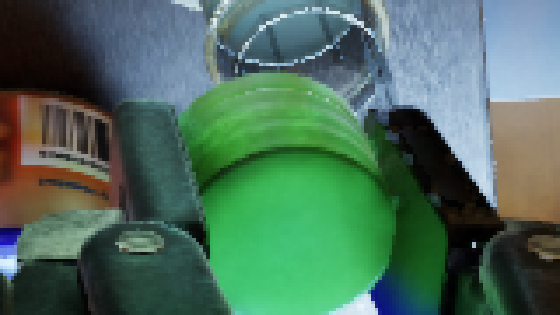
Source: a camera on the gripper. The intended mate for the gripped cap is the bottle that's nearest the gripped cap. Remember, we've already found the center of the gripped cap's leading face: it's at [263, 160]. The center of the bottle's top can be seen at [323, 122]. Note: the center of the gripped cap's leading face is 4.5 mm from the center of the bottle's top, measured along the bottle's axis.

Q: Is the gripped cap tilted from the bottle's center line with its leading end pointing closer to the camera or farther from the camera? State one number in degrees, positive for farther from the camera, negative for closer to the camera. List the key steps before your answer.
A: If it were straight, the gripped cap would be seen about 40° from end-on
It's seen about 33° from end-on
Its back end leans 40 - 33 = 7° closer to the camera, so its leading end points farther from the camera
Answer: +7
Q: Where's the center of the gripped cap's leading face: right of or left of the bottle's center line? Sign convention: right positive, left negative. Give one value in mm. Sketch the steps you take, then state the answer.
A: Leading end at [263, 160], bottle at [323, 122]
Gap along the axis ≈ 4.5 mm
Pushed straight on, it lands at [257, 138]
Its miss has a component of 67.7 px left
Scale that way ≈ 7.9 px/mm
Offset = 67.7 / 7.9 = 8.6 mm
Answer: -8.6
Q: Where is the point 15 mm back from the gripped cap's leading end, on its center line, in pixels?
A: [283, 228]
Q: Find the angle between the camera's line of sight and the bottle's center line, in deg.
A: 39 deg
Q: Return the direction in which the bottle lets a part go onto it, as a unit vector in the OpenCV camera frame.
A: [-0.02, -0.56, 0.83]
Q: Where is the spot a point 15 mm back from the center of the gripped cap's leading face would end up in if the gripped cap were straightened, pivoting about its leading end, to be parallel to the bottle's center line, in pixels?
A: [284, 241]
